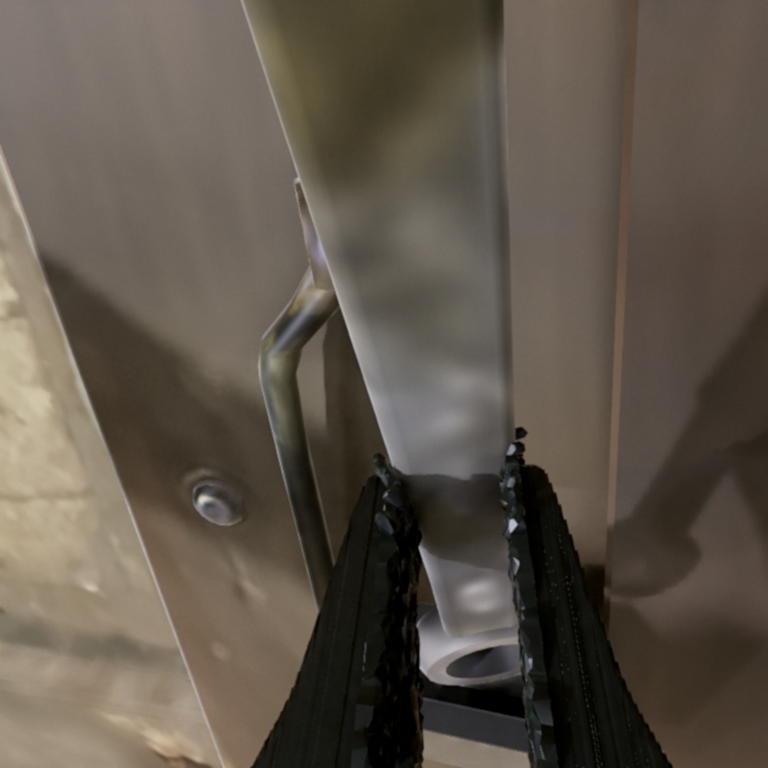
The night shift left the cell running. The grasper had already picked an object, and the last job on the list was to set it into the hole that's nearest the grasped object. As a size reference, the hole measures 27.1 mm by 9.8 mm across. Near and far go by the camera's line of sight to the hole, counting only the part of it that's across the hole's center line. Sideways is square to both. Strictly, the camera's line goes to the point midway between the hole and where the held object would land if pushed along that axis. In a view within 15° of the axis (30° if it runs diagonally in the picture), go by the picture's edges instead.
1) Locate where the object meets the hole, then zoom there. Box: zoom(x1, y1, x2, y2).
zoom(230, 368, 630, 768)
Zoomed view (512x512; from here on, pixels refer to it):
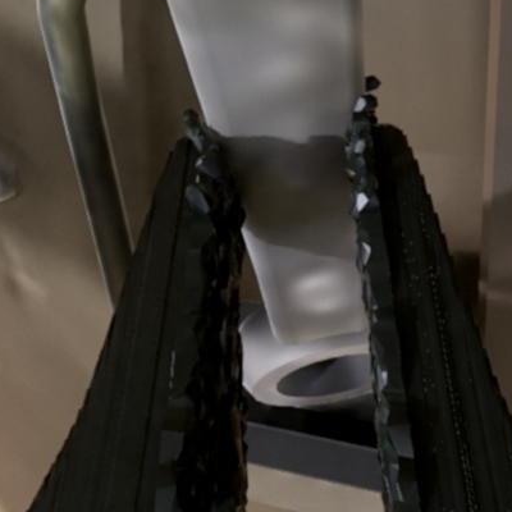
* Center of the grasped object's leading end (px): (332, 372)
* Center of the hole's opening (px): (316, 405)
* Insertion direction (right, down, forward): [0.21, 0.52, 0.83]
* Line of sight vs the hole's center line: 15.5°
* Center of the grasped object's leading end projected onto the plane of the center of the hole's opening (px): (345, 403)
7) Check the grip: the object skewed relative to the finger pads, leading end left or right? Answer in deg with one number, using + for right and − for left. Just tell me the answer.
0.3
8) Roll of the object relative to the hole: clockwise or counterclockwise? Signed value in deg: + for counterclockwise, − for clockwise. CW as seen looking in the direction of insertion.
24.4
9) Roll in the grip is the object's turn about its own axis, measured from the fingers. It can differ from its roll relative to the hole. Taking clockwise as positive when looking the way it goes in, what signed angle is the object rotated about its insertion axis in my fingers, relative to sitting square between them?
-10.6°
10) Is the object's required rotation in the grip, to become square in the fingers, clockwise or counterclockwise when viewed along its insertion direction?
Clockwise
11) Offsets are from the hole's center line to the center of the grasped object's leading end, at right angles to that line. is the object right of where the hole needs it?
yes
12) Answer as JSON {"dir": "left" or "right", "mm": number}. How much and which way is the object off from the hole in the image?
{"dir": "right", "mm": 4.5}
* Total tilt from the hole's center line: 3.5°
